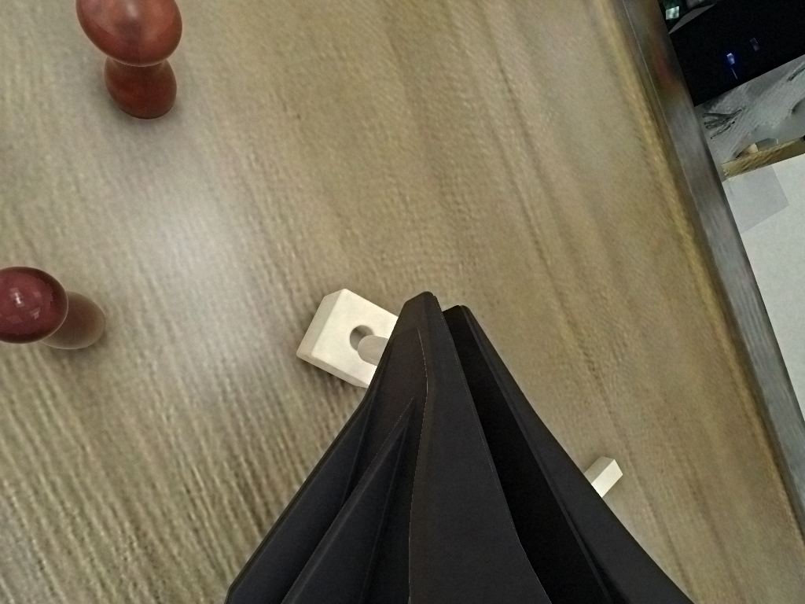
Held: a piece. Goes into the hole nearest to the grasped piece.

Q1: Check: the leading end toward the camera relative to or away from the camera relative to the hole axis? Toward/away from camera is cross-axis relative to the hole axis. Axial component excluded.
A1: Toward

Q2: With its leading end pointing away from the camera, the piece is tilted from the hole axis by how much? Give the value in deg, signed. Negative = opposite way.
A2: 2.5

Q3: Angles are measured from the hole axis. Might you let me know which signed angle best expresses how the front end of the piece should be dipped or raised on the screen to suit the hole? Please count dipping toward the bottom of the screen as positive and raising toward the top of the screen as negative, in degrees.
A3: +5.6°

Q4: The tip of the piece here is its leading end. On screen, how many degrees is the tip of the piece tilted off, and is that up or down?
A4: 5.6°, up
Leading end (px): (370, 348)
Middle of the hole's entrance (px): (362, 338)
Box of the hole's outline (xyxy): [349, 325, 375, 352]
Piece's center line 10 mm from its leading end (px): (380, 351)
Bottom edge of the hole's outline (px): (363, 352)
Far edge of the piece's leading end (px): (383, 348)
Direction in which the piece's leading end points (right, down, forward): [-0.36, -0.01, 0.93]
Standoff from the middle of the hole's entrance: 27.5 mm
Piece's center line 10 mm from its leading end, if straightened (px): (381, 348)
